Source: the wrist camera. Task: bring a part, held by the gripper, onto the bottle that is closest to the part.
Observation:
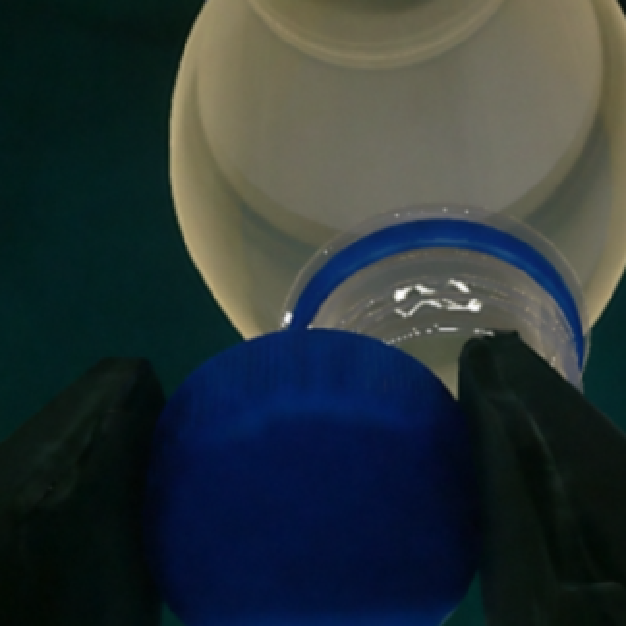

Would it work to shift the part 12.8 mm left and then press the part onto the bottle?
No. That move goes the wrong way. Swing the part's rear end 3° farther from the camera, pivoting on its leading end. Shift the part 12.8 mm right. Then push it straight on.
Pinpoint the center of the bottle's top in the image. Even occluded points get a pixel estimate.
[445, 434]
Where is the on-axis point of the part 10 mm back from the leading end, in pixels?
[313, 534]
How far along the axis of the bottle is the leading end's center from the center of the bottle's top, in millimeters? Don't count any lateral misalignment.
4.0 mm
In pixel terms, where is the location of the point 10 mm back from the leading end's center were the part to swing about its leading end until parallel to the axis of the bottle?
[312, 538]
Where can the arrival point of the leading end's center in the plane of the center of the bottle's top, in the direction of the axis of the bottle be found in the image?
[311, 445]
